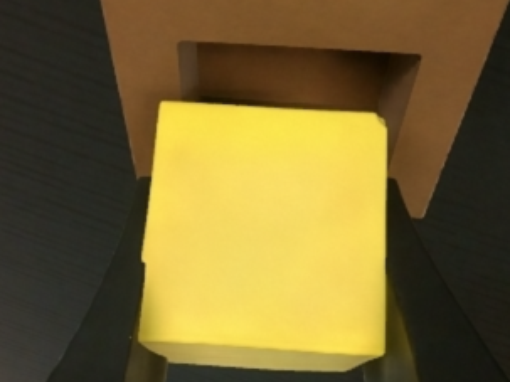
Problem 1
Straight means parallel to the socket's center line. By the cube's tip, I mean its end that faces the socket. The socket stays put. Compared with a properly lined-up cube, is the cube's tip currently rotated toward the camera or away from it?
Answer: The tip is rotated 16° toward the camera.

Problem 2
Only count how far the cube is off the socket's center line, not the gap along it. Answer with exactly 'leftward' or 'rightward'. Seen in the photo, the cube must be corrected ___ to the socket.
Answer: rightward
